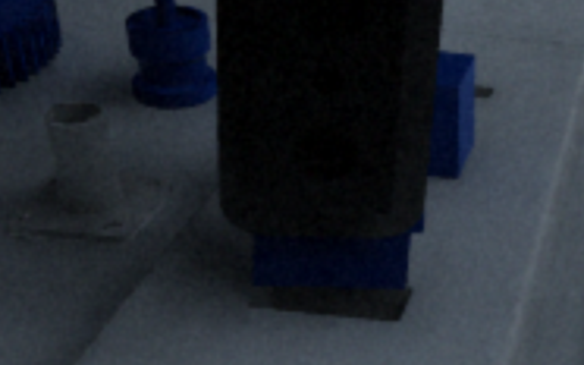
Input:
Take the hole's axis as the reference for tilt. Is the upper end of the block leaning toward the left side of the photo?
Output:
No

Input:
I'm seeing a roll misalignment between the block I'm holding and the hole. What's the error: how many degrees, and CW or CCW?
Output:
12.9° CCW
